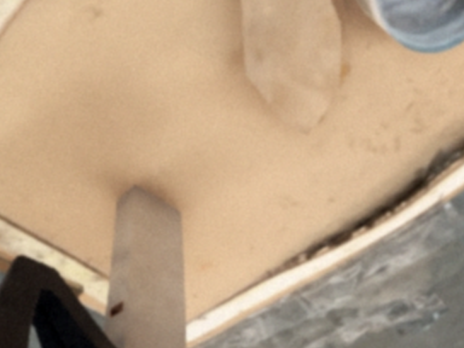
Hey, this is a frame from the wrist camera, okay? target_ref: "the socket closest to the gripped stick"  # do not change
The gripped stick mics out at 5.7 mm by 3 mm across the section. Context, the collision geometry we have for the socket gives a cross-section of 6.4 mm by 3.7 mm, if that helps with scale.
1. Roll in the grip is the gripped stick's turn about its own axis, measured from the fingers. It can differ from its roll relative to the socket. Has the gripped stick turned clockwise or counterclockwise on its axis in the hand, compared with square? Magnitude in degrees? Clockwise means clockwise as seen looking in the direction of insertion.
Unclear from this view: probably between 33 degrees clockwise and 14 degrees counterclockwise. I'd look again from closer, or from another side.

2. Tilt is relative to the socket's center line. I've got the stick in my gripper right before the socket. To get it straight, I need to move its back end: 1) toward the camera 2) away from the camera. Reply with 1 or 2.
2

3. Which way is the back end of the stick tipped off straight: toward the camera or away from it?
The back end is tipped toward the camera.

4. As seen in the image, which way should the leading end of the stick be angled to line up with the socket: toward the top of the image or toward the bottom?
bottom

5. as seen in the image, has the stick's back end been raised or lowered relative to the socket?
it's been lowered.

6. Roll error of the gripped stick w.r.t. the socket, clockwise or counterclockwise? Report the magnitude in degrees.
Hard to tell from this view: somewhere between 11 degrees clockwise and 36 degrees counterclockwise. A closer look or another angle would help.
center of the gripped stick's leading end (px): (79,293)
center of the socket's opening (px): (116,309)
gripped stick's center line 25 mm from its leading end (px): (14,267)
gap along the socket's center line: 15.9 mm
